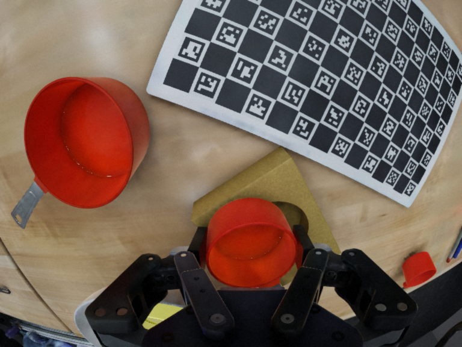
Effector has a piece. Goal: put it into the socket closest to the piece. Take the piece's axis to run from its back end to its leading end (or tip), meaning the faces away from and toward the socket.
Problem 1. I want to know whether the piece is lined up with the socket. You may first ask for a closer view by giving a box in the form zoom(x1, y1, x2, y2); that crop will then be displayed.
zoom(110, 110, 340, 340)
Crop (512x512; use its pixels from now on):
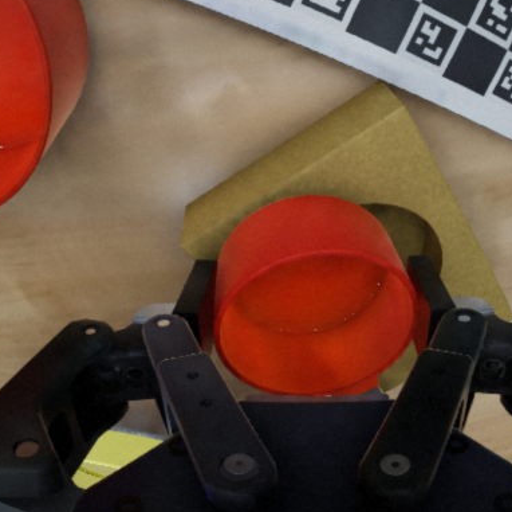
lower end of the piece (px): x=305, y=267
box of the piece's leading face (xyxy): [219, 192, 388, 328]
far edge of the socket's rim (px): x=375, y=334
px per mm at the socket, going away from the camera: 2.0
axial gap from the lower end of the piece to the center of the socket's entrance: 2 mm
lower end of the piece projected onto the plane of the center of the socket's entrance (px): x=304, y=264

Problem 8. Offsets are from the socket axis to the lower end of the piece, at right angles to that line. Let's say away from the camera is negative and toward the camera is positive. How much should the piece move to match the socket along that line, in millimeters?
-14 mm

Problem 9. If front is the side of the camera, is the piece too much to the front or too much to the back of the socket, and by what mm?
Too much to the front, 14 mm.
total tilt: 0°
